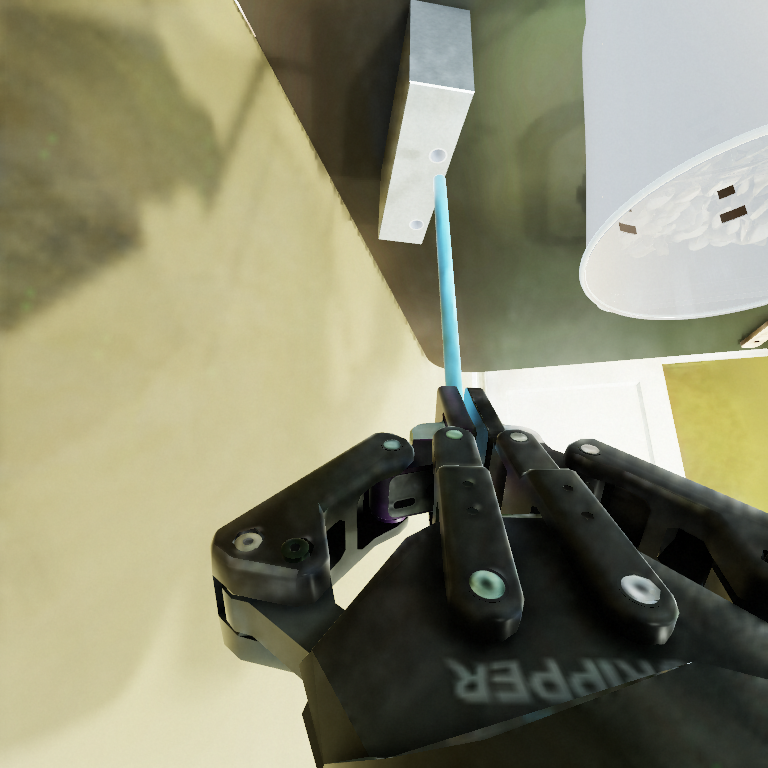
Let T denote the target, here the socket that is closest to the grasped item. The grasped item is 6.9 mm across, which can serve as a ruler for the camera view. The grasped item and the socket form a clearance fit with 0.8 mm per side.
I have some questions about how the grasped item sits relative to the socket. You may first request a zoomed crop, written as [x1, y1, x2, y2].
[390, 130, 500, 240]
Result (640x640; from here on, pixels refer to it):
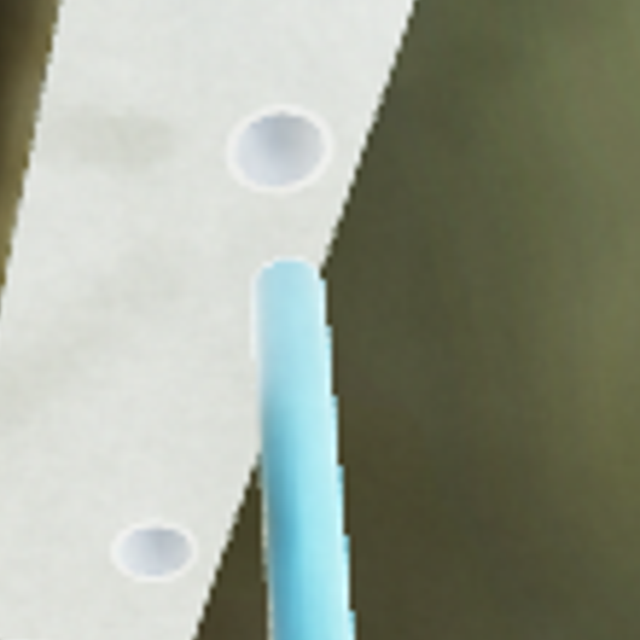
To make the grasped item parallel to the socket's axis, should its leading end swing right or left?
right
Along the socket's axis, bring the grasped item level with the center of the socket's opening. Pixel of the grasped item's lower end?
(283, 152)
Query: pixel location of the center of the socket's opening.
(279, 150)
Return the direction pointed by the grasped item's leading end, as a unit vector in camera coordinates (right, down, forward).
[0.01, -0.88, 0.47]
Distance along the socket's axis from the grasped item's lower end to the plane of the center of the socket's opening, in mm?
16.6 mm
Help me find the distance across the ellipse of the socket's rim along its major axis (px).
90 px
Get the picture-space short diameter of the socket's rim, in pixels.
73 px
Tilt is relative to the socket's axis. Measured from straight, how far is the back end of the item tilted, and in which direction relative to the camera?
7°, toward the camera
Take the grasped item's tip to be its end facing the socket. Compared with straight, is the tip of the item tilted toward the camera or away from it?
The tip is tilted 7° away from the camera.
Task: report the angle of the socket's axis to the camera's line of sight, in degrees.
42°
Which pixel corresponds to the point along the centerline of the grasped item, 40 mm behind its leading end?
(307, 589)
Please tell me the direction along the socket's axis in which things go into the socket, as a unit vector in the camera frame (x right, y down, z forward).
[0.03, -0.94, 0.35]
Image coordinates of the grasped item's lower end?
(285, 284)
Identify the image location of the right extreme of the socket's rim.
(324, 146)
